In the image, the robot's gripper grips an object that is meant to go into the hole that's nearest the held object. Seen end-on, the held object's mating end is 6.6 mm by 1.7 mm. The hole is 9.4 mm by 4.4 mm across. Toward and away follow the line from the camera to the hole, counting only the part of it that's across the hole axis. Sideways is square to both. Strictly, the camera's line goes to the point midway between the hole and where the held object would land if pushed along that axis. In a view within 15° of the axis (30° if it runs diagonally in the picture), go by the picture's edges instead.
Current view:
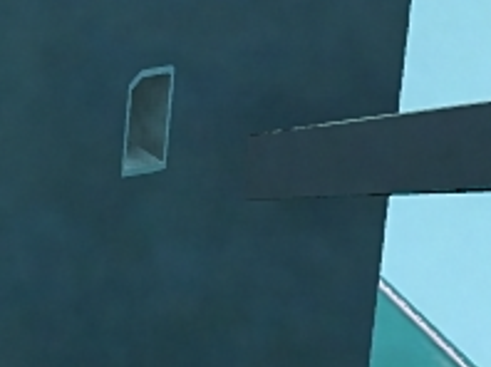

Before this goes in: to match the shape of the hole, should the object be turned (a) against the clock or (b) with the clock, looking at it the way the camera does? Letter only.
a

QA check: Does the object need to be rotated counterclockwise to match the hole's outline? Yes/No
Yes

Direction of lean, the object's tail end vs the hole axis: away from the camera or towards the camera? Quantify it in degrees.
Towards, 12°

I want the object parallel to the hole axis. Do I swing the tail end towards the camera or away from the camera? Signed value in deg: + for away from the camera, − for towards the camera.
12

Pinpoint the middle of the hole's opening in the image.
x=147, y=121

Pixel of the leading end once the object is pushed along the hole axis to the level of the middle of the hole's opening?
x=148, y=105

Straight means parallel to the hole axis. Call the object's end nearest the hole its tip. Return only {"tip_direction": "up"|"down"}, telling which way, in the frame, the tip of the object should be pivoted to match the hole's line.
{"tip_direction": "up"}

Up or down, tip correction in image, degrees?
Up 19°

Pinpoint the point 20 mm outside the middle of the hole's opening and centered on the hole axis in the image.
x=269, y=196

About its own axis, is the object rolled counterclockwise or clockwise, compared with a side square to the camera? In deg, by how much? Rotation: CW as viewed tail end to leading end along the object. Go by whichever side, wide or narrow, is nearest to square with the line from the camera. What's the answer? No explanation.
Clockwise, 8°

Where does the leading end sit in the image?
x=247, y=167

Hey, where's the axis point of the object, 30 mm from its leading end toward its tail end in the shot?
x=449, y=158

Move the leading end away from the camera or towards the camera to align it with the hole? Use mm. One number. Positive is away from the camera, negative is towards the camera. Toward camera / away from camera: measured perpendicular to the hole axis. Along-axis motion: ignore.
1.0

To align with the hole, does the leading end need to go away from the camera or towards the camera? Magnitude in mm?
Away, 1.0 mm

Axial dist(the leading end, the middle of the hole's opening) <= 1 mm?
No

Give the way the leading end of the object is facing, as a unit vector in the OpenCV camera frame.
[-0.54, 0.01, 0.84]
